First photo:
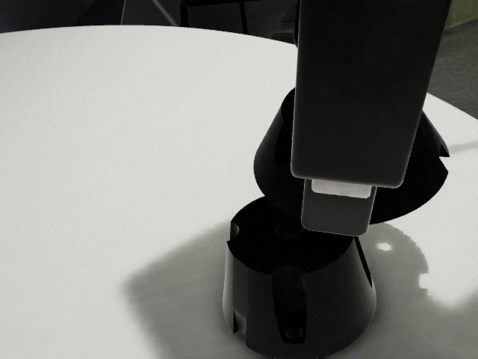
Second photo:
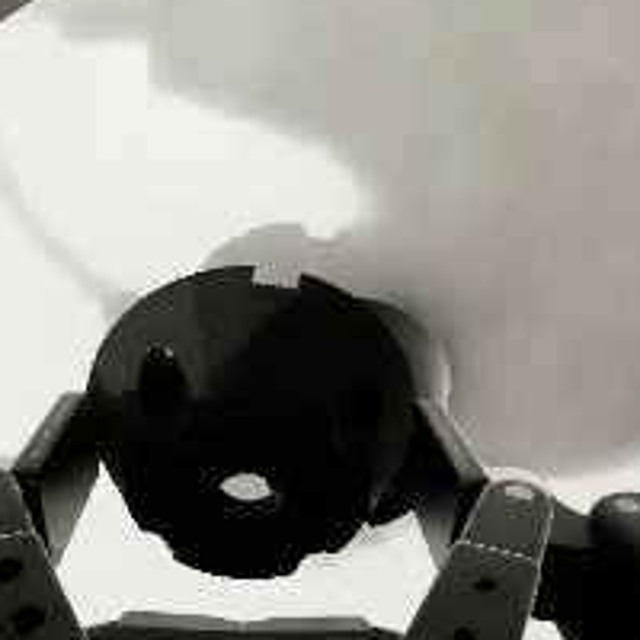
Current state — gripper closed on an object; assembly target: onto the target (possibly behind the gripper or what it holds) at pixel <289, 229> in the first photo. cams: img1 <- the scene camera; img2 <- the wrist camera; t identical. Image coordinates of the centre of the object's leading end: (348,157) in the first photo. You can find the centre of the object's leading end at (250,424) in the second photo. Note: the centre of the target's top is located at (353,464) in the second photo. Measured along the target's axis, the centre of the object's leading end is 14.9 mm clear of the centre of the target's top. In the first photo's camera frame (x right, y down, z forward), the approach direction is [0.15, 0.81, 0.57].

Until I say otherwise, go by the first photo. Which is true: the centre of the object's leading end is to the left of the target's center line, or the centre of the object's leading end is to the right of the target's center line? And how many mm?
right, 24.0 mm
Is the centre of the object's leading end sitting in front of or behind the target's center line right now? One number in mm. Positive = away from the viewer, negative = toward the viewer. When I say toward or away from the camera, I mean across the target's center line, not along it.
22.5
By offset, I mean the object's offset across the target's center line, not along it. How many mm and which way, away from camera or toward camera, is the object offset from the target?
22.5 mm away from the camera.
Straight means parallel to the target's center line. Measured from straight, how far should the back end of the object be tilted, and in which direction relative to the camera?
5.3°, away from the camera
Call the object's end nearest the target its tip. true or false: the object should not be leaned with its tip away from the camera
true
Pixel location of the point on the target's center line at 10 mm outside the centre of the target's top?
(287,208)
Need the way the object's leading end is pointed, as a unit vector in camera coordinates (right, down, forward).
[0.16, 0.75, 0.64]
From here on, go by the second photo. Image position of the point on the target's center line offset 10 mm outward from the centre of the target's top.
(355,489)
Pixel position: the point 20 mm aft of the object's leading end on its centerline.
(248,483)
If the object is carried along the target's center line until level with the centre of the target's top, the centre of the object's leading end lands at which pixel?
(257,389)
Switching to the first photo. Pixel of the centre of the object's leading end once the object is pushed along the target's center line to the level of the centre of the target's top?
(349,188)
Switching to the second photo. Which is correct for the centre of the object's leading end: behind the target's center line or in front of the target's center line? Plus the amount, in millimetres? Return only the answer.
in front, 21.4 mm
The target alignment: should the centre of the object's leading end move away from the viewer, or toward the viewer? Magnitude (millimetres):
away, 21.4 mm
